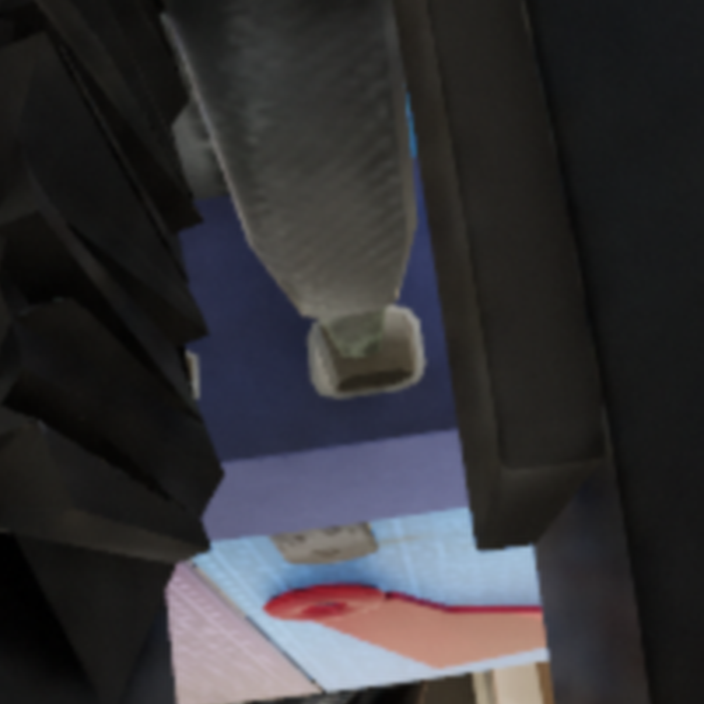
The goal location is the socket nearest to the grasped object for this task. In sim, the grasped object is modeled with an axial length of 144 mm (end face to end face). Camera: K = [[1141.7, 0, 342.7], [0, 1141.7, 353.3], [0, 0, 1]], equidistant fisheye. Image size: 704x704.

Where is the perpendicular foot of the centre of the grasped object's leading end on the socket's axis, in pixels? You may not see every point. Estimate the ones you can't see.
[347, 286]

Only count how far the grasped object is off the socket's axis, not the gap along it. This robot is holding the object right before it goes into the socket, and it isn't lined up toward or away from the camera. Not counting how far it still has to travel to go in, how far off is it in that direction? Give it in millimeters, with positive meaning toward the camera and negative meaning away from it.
+8.2 mm

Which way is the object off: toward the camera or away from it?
Toward the camera, 8.2 mm.

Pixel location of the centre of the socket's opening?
[365, 351]

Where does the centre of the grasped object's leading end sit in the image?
[361, 353]

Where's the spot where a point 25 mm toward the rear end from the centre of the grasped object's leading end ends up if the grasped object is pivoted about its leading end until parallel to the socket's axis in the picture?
[326, 231]

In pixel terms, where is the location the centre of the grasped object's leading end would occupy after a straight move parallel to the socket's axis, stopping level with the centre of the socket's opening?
[378, 412]

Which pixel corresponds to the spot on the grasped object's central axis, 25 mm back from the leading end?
[334, 234]

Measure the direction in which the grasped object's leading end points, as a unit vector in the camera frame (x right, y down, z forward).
[0.11, 0.41, 0.91]
